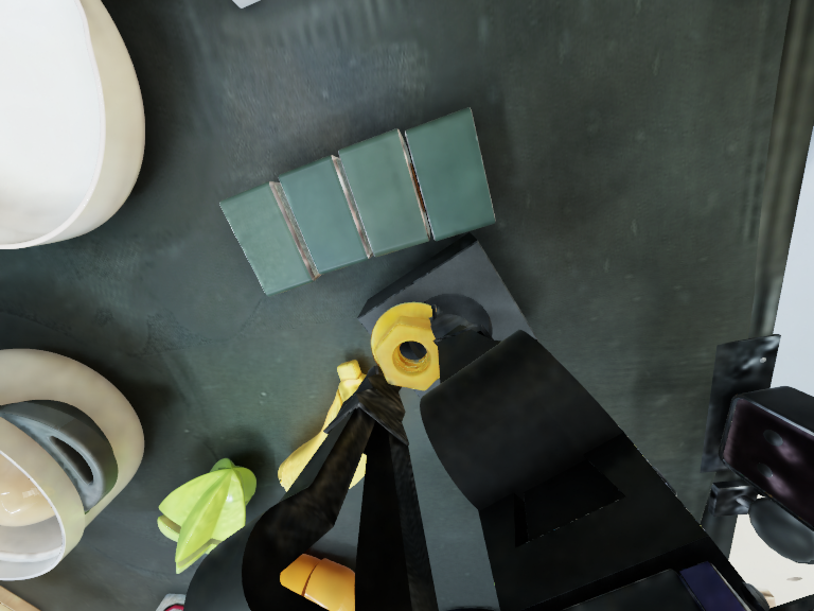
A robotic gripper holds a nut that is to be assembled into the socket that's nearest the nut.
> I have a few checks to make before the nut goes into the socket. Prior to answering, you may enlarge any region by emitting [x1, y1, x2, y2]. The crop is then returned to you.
[240, 180, 520, 460]
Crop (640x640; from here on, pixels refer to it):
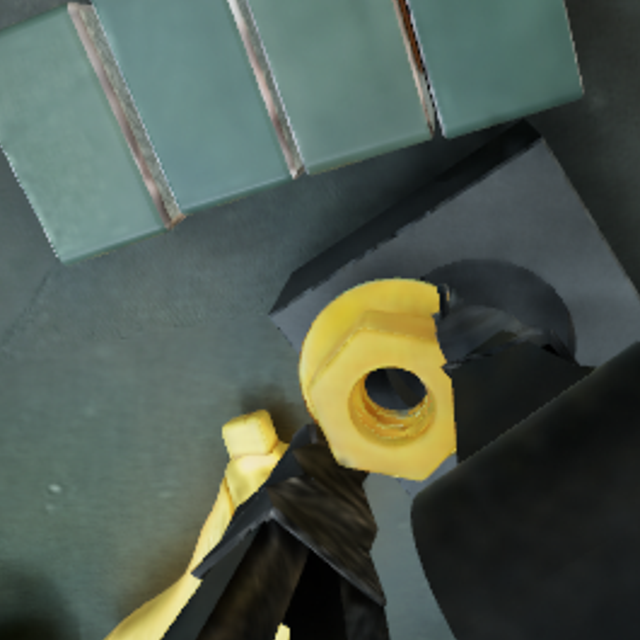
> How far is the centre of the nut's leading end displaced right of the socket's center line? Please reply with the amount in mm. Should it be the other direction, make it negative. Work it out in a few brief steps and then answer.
Leading end at [398, 375], socket at [478, 350]
Gap along the axis ≈ 12.5 mm
Pushed straight in, it lands at [401, 344]
Its miss has a component of 77.2 px left
Scale that way ≈ 5.34 px/mm
Offset = 77.2 / 5.34 = 14.5 mm
Answer: -14.5
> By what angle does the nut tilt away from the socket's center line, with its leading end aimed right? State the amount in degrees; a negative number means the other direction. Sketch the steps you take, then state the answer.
Leading end at [398, 375]
10 mm back along its center line: [393, 400]
If it were straight, that would be at [395, 404]
The difference has a component of 2.3 px left
At about 6.3 px/mm, that's 2.3 / 6.3 = 0.4 mm
Its back end leans asin(0.4 / 10) = 2° that way, so its leading end points right
Answer: 2
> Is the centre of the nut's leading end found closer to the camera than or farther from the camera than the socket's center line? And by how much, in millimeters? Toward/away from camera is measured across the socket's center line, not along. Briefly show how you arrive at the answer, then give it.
Leading end at [398, 375], socket at [478, 350]
Gap along the axis ≈ 12.5 mm
Pushed straight in, it lands at [401, 344]
Its miss has a component of 8.4 px closer to the camera
Scale that way ≈ 4.85 px/mm
Offset = 8.4 / 4.85 = 1.7 mm
Answer: Closer, 1.7 mm
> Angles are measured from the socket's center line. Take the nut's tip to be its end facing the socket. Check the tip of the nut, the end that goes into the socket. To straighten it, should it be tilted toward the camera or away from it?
Toward the camera
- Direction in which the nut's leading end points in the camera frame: [0.10, -0.28, 0.95]
